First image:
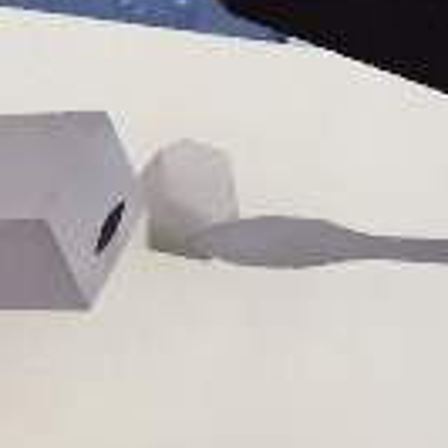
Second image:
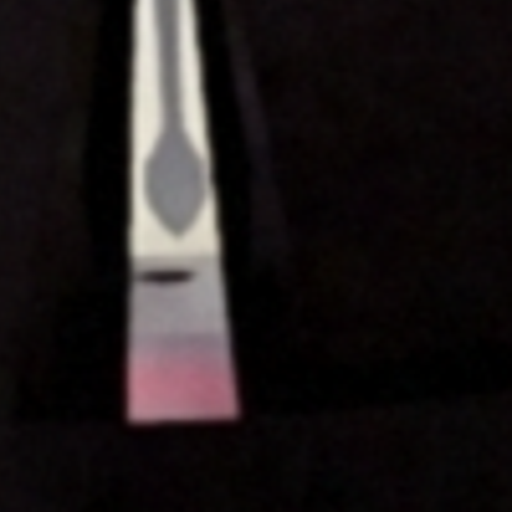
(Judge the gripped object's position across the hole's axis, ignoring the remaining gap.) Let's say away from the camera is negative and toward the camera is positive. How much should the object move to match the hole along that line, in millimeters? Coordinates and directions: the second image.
-1 mm

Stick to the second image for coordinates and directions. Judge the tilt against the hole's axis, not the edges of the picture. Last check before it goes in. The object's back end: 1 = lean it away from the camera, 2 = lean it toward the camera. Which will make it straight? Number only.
2

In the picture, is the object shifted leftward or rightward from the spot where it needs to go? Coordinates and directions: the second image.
It's shifted rightward.

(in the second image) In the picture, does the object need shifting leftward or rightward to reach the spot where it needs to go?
It needs shifting leftward.

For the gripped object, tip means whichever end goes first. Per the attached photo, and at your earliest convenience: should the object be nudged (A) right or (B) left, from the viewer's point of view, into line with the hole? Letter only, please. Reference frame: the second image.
B
